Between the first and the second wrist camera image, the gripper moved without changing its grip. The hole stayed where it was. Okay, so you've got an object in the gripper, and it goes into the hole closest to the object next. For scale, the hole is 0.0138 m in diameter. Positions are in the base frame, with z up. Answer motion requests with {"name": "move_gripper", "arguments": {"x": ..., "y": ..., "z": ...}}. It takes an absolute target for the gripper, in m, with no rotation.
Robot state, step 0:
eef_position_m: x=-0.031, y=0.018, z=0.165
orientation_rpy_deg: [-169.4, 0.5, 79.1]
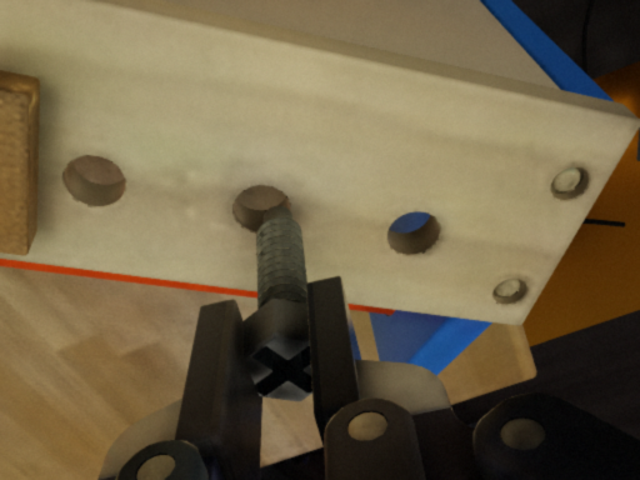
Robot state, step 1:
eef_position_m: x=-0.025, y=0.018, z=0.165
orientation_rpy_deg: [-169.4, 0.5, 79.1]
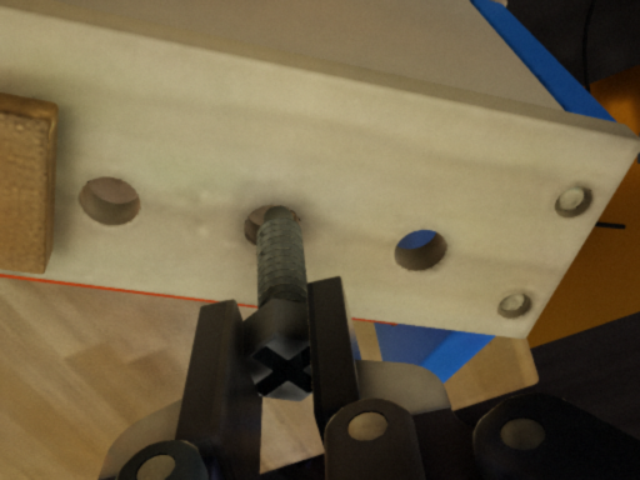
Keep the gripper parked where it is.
{"name": "move_gripper", "arguments": {"x": -0.025, "y": 0.018, "z": 0.165}}

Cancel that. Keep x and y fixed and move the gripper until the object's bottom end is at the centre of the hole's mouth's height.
{"name": "move_gripper", "arguments": {"x": -0.025, "y": 0.018, "z": 0.165}}
